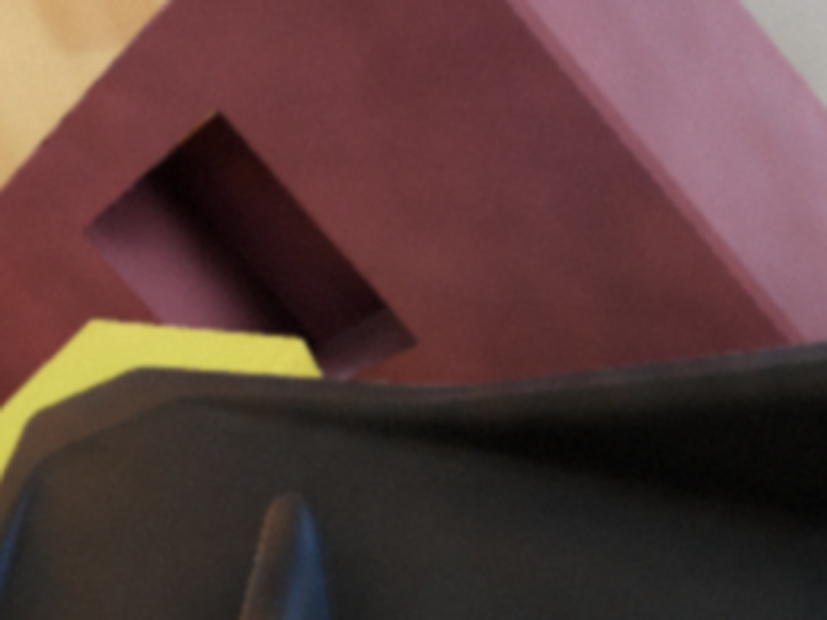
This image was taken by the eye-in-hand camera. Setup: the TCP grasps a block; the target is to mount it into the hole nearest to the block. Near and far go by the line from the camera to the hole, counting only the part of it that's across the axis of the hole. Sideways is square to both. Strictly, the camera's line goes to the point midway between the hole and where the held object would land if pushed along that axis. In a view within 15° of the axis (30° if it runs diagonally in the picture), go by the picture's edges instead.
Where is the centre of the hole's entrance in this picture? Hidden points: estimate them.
(236, 282)

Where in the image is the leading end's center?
(254, 441)

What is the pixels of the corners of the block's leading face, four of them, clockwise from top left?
(90, 316), (304, 335), (430, 575), (217, 519)

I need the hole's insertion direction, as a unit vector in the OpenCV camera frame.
[0.53, -0.55, 0.64]

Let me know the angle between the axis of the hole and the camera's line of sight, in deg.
51°

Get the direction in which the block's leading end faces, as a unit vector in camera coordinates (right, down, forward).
[0.58, -0.61, 0.54]

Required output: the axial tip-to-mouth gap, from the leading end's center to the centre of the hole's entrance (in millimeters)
19.9 mm

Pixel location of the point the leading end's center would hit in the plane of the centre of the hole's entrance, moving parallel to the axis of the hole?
(349, 321)

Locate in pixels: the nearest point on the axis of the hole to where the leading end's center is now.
(134, 391)

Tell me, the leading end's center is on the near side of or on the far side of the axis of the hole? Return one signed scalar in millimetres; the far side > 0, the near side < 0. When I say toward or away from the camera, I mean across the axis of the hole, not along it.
-7.7

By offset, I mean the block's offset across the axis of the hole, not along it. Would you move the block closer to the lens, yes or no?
No

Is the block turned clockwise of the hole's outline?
Yes.

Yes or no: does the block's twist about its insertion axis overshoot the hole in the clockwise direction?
Yes

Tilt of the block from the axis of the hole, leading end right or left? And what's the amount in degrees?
0°

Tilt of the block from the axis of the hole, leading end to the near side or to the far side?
near side

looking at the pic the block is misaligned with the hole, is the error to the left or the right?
to the right

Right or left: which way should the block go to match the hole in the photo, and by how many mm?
Left, 12.3 mm
